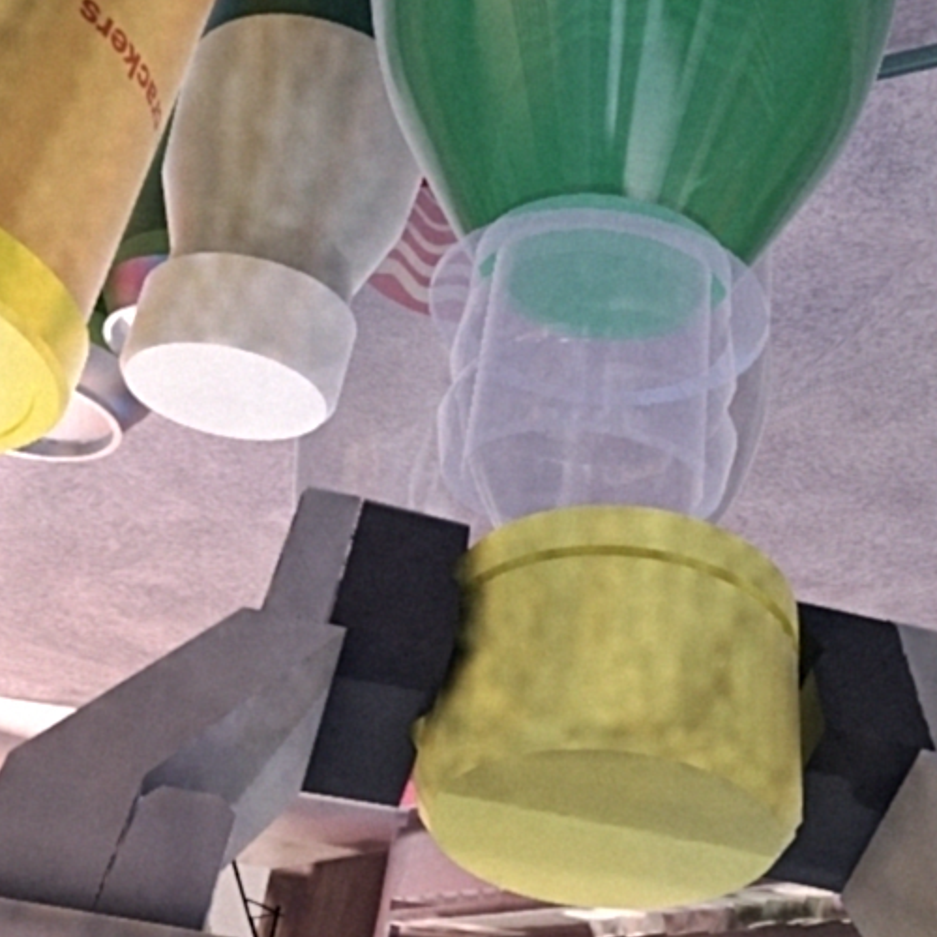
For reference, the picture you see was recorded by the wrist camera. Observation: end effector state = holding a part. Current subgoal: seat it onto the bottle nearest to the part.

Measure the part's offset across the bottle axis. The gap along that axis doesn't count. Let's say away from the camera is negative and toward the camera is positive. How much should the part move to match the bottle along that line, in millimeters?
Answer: +6.3 mm
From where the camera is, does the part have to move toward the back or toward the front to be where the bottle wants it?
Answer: front
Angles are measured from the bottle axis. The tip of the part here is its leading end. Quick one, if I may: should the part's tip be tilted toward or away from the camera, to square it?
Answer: Toward
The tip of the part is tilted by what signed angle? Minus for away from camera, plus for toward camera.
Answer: -13.5°
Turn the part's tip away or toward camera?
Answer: toward
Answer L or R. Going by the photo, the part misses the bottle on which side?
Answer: R
